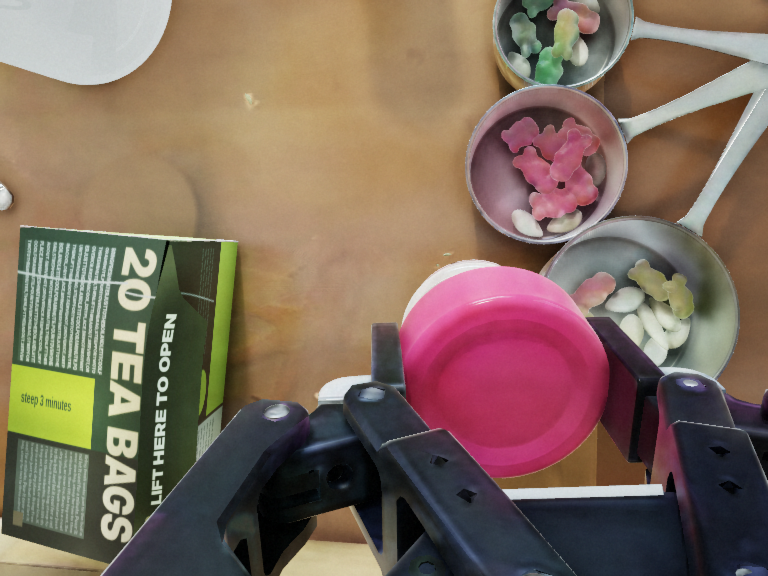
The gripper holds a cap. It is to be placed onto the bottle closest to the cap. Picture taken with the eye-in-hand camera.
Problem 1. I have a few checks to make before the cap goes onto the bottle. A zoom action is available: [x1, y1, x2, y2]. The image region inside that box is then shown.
[350, 200, 690, 540]
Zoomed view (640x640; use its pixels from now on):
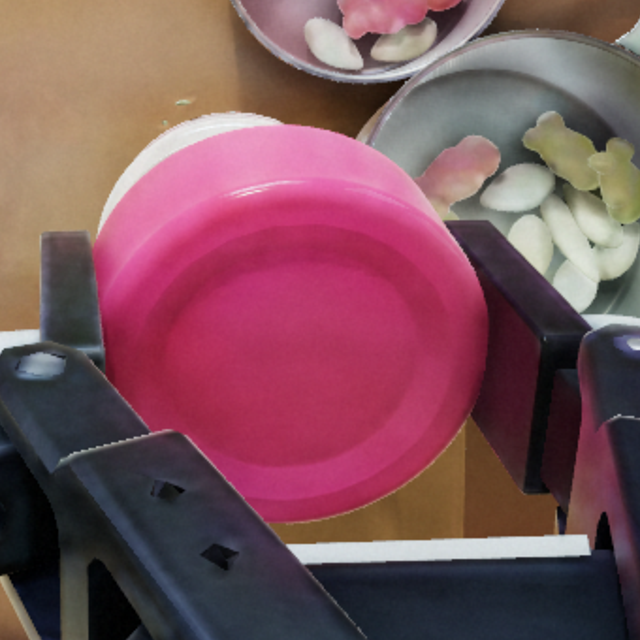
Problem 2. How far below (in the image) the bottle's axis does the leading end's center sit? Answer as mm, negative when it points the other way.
-0.1
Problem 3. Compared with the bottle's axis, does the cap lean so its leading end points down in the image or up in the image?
Up
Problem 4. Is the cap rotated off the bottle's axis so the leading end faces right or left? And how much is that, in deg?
Left, 8 deg
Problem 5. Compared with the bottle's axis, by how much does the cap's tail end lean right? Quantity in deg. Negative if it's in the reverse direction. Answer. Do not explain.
8
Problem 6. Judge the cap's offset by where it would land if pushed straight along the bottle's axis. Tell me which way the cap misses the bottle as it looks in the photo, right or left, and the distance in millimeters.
Right, 3.9 millimeters
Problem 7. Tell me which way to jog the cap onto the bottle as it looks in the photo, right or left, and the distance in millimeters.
Left, 3.9 millimeters
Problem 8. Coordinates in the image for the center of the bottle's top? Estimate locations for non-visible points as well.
(234, 259)
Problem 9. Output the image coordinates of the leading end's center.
(265, 294)
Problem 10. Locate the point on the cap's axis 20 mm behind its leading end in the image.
(292, 369)
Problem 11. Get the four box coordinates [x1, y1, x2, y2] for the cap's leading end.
[85, 124, 448, 446]
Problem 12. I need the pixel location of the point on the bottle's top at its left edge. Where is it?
(99, 257)
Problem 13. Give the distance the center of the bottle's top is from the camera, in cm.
21.0 cm
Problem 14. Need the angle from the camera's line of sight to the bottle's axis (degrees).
7 deg
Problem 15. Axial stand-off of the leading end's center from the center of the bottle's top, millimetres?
Can't tell exactly when looking along the axis: probably 30 to 52 mm. A side view would help.
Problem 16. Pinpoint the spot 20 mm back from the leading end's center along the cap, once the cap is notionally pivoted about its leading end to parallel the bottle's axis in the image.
(272, 319)
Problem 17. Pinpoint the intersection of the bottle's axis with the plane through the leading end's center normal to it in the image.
(238, 295)
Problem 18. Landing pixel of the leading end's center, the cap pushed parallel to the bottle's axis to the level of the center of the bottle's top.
(256, 259)
